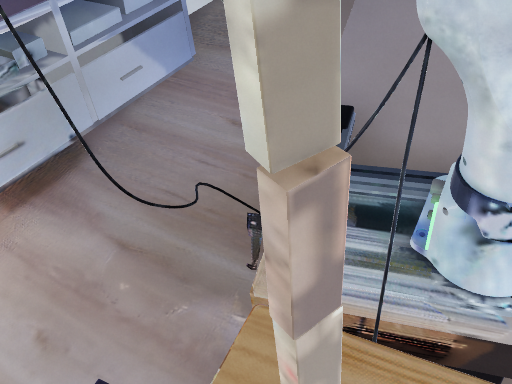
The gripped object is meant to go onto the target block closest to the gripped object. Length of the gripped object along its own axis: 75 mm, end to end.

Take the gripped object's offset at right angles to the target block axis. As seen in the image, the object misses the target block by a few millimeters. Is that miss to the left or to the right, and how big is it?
To the left, 3.1 mm
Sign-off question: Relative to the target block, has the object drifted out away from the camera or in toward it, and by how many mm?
Out away from the camera, 4.2 mm
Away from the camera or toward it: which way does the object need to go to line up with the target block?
toward
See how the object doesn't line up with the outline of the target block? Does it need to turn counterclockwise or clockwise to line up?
counterclockwise
